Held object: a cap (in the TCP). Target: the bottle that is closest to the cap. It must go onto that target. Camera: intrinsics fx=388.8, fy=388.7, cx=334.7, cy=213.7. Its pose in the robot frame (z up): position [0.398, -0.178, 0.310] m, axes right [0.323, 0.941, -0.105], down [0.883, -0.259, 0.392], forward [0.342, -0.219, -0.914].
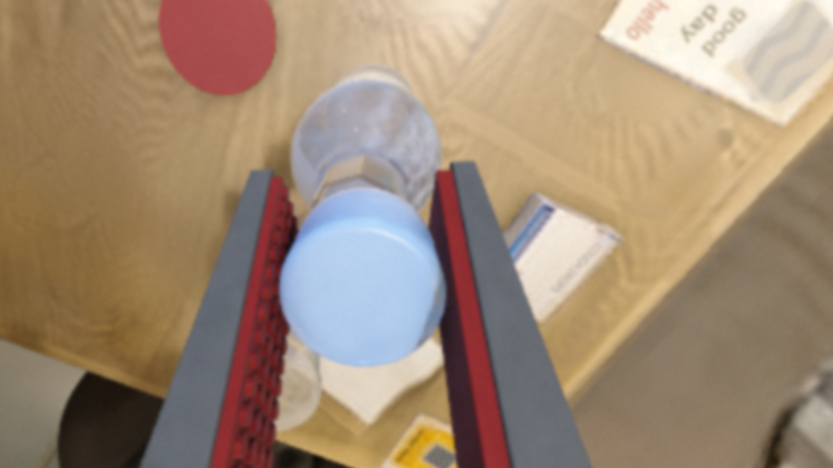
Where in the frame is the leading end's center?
[363, 252]
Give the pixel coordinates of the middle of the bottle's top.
[356, 221]
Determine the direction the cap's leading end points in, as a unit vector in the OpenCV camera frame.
[0.10, -0.29, 0.95]
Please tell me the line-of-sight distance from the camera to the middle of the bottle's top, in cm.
10.4 cm
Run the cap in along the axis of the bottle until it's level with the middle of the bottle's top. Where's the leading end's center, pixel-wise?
[365, 228]
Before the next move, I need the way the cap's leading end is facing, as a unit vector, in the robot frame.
[0.10, -0.04, -0.99]
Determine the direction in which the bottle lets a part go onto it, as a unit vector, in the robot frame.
[0.00, 0.00, -1.00]
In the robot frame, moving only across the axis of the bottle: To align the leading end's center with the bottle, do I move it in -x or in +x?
-x
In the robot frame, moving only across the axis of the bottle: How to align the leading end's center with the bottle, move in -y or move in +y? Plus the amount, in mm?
-y, 1.7 mm
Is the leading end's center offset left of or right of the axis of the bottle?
right
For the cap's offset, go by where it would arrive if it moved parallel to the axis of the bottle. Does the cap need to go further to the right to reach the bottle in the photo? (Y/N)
N
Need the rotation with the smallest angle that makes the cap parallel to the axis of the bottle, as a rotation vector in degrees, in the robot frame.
[2, 6, 0]
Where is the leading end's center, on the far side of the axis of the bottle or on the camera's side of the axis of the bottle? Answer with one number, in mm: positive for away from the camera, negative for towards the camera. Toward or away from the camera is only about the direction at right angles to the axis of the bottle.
1.9
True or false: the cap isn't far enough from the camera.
False
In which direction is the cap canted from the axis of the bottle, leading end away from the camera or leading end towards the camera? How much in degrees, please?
away, 6 degrees
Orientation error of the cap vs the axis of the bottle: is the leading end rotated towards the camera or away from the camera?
away
